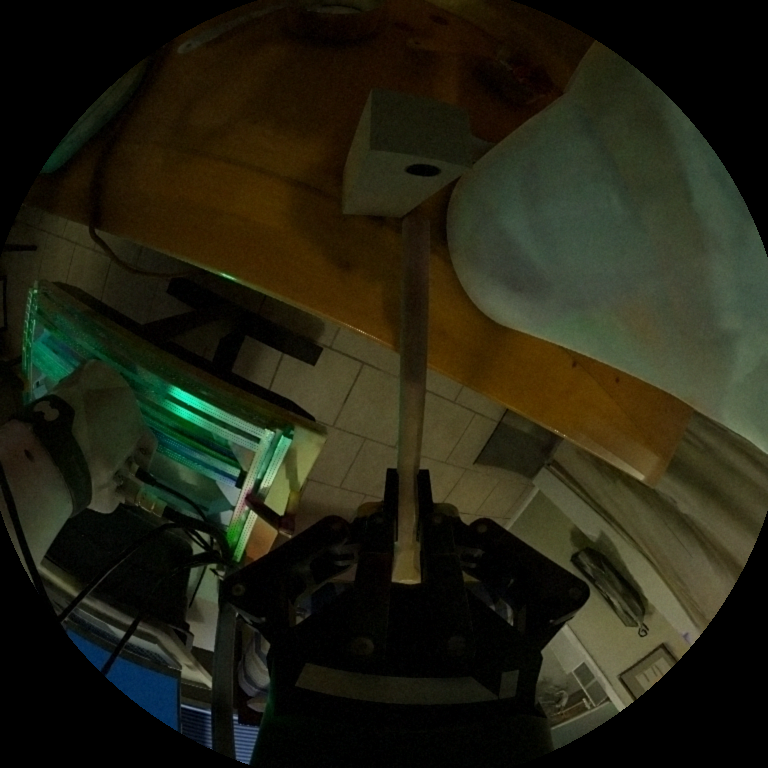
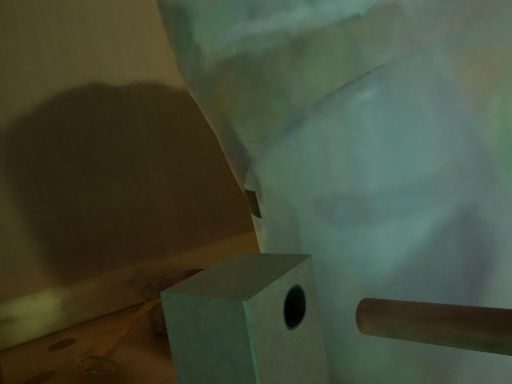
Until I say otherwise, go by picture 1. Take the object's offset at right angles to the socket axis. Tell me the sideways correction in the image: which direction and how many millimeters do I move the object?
Right, 2.9 mm
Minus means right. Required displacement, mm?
-2.9 mm
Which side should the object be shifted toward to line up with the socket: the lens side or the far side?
the far side
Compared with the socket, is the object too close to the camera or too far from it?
Too close
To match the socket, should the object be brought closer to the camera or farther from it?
Farther
